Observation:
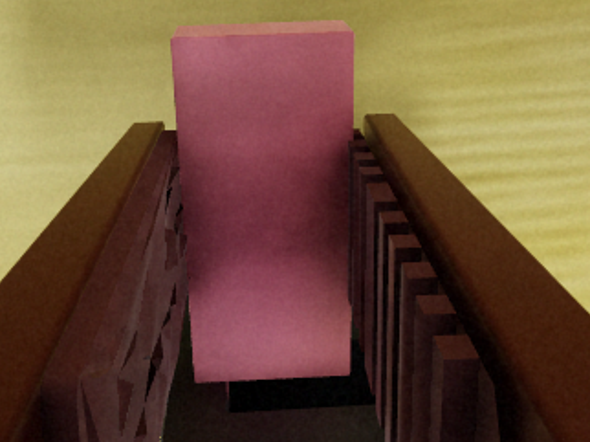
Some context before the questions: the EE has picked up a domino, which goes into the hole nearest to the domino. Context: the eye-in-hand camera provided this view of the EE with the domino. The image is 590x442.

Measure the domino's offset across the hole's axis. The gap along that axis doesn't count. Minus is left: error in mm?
-6.4 mm

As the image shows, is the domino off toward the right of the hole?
No

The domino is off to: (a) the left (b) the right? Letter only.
a

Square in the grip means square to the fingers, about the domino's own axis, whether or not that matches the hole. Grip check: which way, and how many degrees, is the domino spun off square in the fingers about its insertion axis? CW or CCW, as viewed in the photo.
CCW 1.6°

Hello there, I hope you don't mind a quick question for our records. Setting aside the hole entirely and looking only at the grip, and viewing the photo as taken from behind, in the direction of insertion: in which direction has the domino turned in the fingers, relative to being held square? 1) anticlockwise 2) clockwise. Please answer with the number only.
1

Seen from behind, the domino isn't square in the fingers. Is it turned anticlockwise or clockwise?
anticlockwise

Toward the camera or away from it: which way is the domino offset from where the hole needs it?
Away

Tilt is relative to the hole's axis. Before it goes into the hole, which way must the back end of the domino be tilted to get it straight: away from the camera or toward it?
The back end must be tilted 2.0° away from the camera.

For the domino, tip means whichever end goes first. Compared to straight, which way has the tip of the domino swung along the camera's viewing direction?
Away from the camera
